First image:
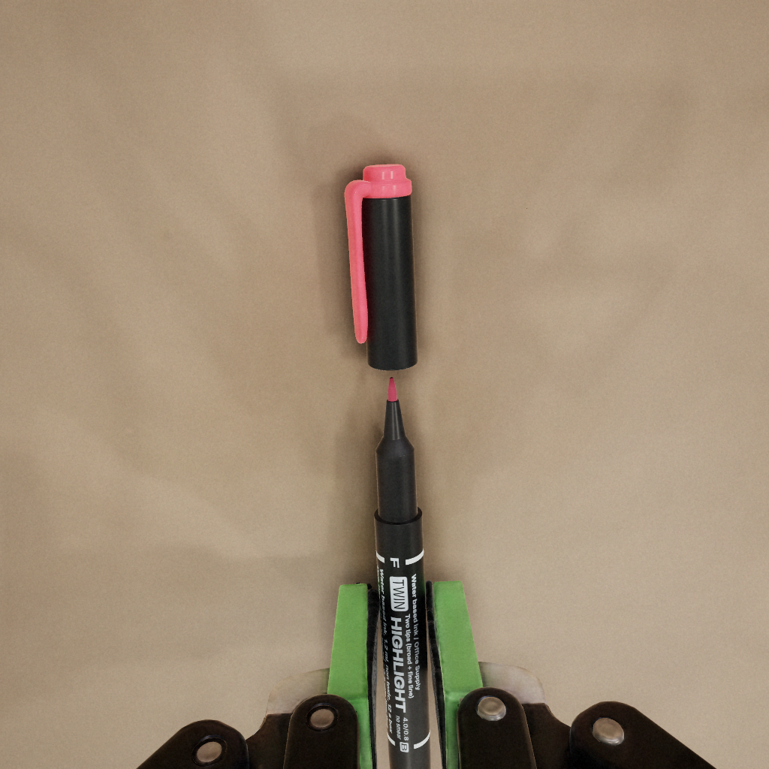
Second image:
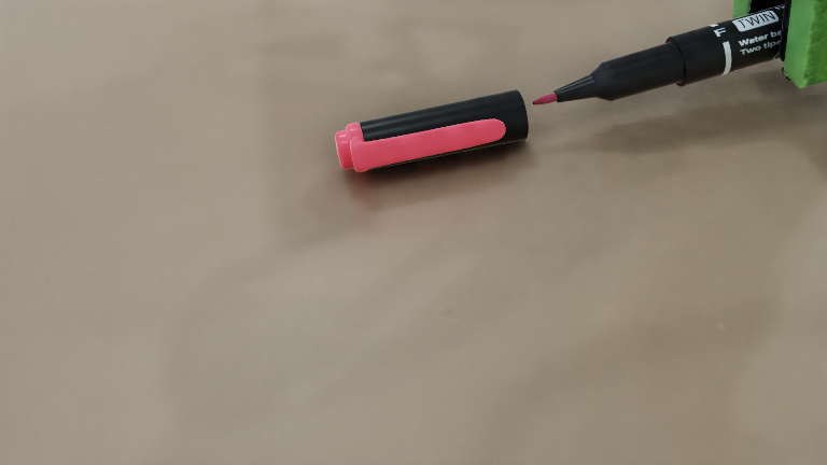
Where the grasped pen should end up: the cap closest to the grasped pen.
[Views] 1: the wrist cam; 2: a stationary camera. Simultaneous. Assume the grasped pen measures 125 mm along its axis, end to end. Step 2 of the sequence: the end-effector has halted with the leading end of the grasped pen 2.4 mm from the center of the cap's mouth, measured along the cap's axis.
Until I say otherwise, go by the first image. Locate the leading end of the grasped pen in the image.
[391, 376]

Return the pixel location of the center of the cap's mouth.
[392, 361]

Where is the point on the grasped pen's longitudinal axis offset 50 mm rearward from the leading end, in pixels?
[401, 585]

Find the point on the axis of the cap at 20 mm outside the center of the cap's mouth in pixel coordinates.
[396, 446]

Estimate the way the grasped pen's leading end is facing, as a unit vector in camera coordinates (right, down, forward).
[-0.05, -0.96, -0.28]

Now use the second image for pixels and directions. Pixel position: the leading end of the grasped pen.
[532, 103]

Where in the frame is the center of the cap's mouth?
[521, 114]

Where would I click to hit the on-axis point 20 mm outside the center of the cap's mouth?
[610, 96]

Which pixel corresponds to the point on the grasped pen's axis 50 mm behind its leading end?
[757, 38]

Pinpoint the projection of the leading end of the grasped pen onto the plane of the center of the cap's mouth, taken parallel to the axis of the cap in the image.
[521, 105]

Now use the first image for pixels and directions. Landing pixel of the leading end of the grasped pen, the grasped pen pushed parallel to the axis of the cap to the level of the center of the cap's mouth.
[391, 366]

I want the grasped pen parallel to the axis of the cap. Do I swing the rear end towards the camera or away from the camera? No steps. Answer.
away

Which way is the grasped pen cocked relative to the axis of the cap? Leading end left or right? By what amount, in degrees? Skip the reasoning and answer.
0°

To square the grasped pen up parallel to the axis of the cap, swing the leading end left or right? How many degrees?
0°

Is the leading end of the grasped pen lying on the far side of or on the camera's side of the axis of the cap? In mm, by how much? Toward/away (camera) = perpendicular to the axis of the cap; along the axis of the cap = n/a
camera's side, 2.6 mm

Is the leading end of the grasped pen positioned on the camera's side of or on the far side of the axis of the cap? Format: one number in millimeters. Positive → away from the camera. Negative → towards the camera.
-2.6
